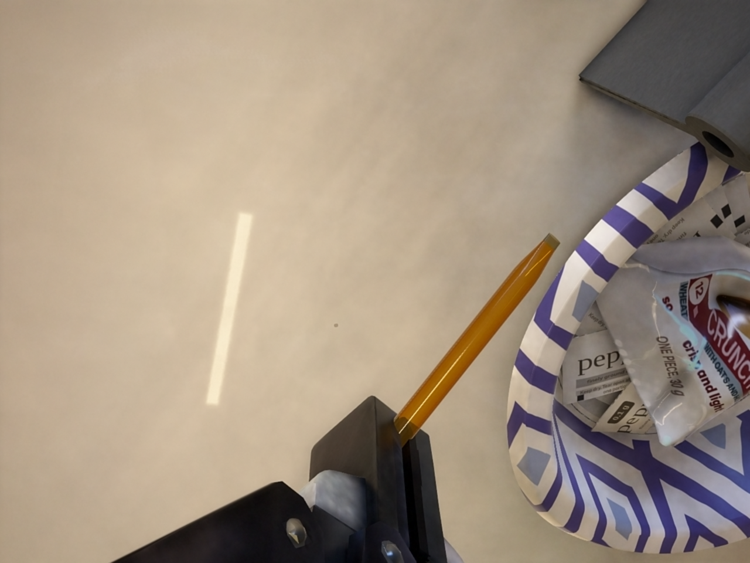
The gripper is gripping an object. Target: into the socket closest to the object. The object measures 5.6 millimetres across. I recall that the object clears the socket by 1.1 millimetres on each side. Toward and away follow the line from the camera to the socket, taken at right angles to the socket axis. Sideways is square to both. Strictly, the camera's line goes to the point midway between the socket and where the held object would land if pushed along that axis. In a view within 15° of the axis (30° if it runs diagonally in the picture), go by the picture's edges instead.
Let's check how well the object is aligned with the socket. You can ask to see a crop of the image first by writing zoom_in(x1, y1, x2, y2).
zoom_in(360, 40, 750, 430)
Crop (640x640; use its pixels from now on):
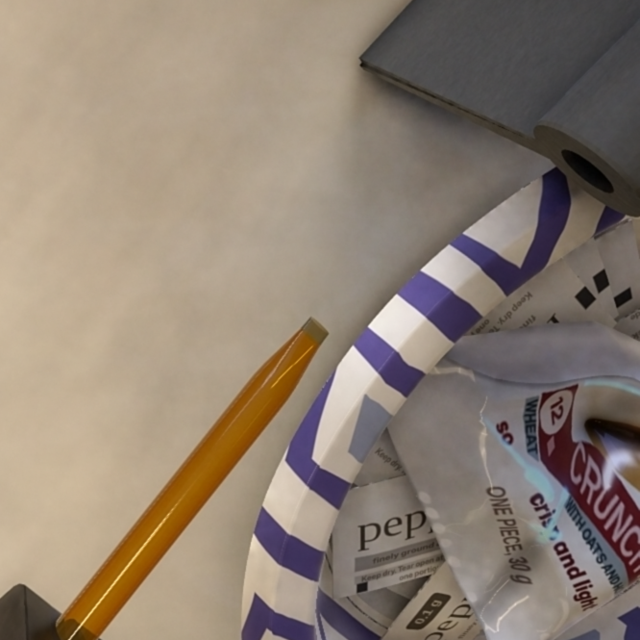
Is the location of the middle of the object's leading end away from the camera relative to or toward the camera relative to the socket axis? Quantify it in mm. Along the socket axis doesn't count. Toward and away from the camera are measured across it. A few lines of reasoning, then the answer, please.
Leading end at (319, 325), socket at (587, 171)
Gap along the axis ≈ 34.6 mm
Pushed straight in, it lands at (521, 119)
Its miss has a component of 2.0 px away from the camera
Scale that way ≈ 2.2 px/mm
Offset = 2.0 / 2.2 = 0.9 mm
Final answer: 0.9 mm away
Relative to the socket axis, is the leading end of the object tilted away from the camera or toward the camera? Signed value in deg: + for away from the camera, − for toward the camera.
11
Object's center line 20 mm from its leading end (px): (223, 445)
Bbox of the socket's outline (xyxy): [561, 149, 613, 193]
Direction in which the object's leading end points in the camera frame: [0.62, -0.78, 0.00]
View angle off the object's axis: 78 degrees
